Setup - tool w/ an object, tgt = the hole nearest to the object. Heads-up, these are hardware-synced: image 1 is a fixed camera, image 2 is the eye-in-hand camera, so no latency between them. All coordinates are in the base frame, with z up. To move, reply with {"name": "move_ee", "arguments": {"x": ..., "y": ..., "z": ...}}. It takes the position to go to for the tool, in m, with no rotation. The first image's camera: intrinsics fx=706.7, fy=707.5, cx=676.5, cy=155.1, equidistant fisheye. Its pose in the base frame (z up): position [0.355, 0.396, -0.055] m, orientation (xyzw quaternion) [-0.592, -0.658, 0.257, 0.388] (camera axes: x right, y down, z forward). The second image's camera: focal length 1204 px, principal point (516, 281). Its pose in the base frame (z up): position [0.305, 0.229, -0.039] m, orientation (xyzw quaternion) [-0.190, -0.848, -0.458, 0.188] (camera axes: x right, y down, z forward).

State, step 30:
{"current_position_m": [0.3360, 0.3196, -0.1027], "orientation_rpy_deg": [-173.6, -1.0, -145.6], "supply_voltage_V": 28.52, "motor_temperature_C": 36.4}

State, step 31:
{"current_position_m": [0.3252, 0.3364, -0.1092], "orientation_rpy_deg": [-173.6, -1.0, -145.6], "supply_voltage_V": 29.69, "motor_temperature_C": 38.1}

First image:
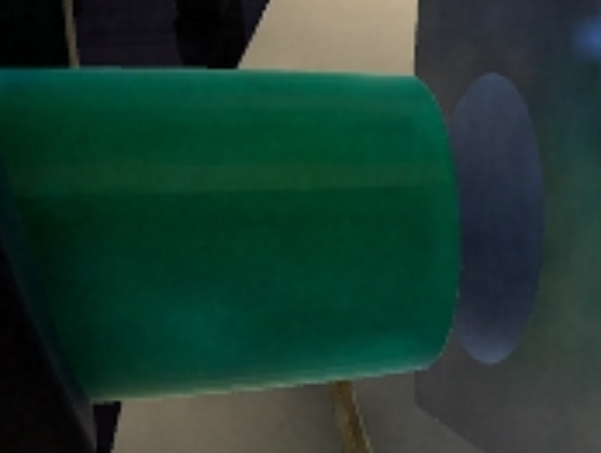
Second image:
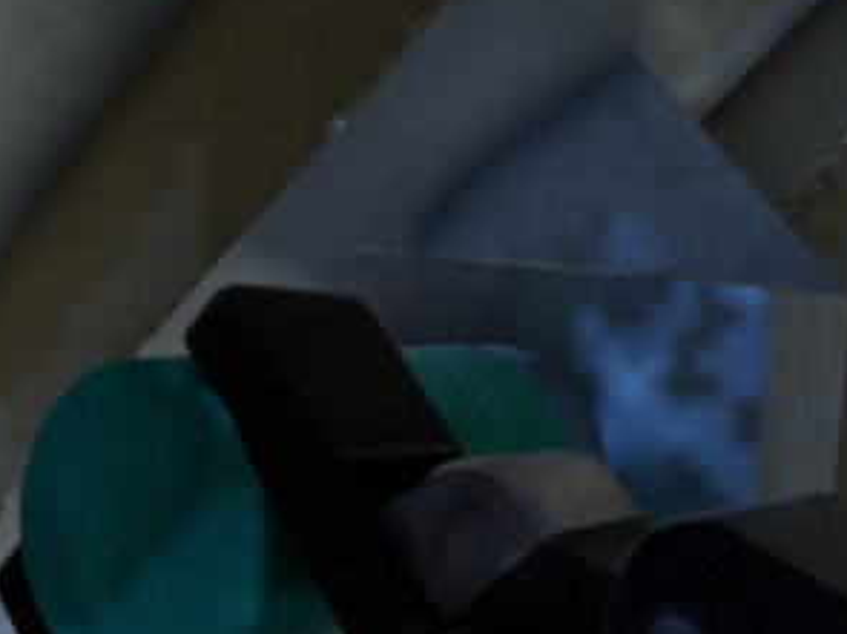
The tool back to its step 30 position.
{"name": "move_ee", "arguments": {"x": 0.3360, "y": 0.3196, "z": -0.1027}}
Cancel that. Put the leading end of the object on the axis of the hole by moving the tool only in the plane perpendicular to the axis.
{"name": "move_ee", "arguments": {"x": 0.3251, "y": 0.3366, "z": -0.1084}}
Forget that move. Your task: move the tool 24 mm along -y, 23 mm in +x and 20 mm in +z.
{"name": "move_ee", "arguments": {"x": 0.3482, "y": 0.3124, "z": -0.0892}}
